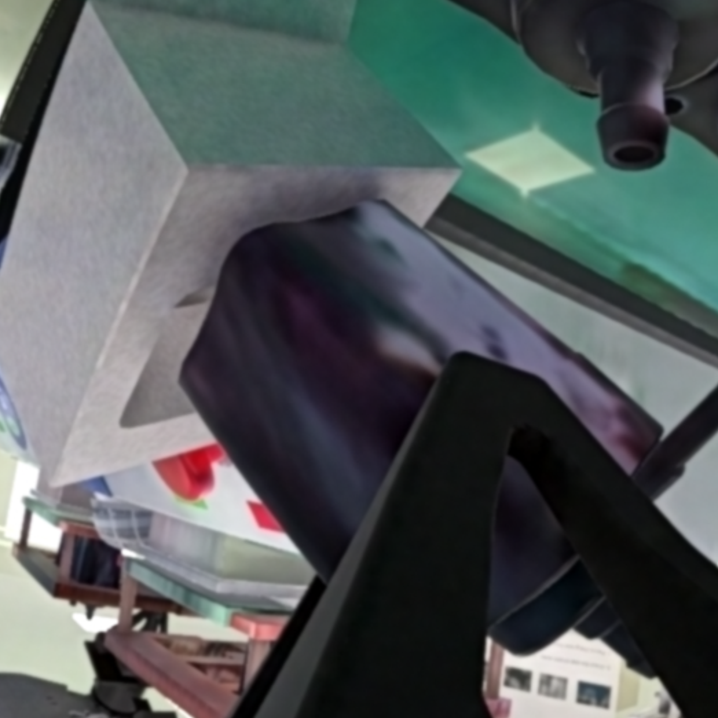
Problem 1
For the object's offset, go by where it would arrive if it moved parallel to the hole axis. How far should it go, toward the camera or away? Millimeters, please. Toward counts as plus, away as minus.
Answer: -19.3 mm

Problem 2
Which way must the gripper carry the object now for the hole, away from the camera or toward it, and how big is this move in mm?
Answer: Away from the camera, 19.3 mm.

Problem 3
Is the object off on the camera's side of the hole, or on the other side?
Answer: the camera's side

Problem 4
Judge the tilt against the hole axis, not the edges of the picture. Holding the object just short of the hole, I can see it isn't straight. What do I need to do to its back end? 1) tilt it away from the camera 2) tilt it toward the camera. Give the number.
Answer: 2

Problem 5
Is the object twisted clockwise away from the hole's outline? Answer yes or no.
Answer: No

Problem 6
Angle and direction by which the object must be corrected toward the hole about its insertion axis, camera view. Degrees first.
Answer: 3° clockwise

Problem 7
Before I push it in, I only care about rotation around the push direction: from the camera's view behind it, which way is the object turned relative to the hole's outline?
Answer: Counterclockwise

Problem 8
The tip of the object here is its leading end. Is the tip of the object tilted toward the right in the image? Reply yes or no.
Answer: no

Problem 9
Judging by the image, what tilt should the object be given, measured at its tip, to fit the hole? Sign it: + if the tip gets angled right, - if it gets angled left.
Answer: 7°

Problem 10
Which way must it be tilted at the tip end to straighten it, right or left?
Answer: right

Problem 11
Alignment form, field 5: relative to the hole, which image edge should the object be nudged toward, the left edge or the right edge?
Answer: Left edge
